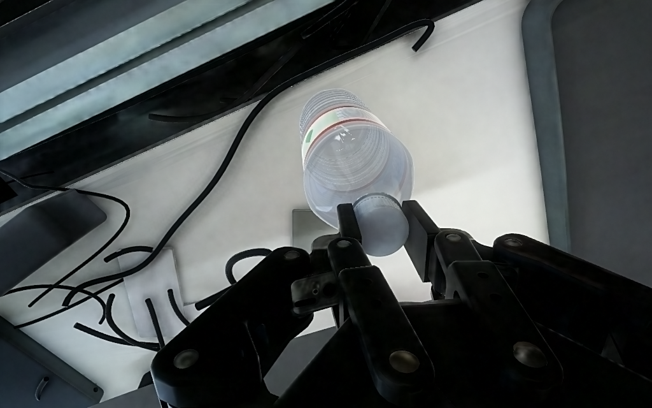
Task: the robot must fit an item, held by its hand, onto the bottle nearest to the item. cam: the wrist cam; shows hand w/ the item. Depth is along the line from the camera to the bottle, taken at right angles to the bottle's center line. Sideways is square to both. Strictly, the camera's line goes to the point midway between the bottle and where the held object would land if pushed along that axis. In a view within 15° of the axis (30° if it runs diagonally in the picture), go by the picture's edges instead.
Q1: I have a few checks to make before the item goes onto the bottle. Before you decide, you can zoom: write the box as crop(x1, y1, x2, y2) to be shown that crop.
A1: crop(320, 150, 430, 260)
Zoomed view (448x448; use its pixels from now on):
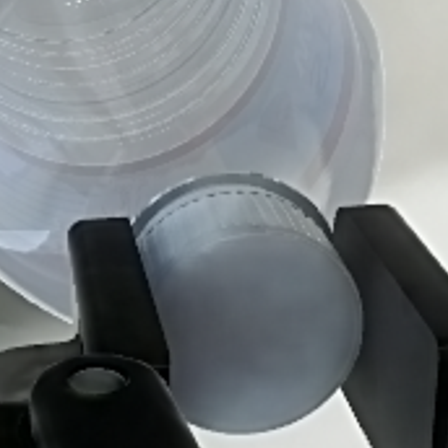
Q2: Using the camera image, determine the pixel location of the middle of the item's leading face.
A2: (224, 277)
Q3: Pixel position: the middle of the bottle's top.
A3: (206, 233)
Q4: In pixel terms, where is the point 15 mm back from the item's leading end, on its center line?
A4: (247, 331)
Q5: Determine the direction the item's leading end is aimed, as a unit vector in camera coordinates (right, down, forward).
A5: [-0.04, -0.36, 0.93]
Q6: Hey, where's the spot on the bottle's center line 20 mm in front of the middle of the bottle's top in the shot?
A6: (242, 314)
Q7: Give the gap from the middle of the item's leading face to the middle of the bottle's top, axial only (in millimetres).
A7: 8.5 mm
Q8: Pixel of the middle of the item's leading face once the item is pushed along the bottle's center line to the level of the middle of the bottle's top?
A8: (209, 244)
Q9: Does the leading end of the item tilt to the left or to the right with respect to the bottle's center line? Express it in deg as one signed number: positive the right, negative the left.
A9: 0
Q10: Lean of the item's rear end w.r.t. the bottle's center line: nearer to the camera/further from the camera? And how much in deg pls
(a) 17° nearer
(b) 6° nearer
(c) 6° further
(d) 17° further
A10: b
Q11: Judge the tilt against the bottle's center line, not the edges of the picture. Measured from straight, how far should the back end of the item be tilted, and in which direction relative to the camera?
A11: 6°, away from the camera
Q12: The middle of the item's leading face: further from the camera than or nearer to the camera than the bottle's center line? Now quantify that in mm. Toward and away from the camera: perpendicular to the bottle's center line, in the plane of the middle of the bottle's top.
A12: Further, 1.7 mm
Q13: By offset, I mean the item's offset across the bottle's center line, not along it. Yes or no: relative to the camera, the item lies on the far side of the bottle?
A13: Yes
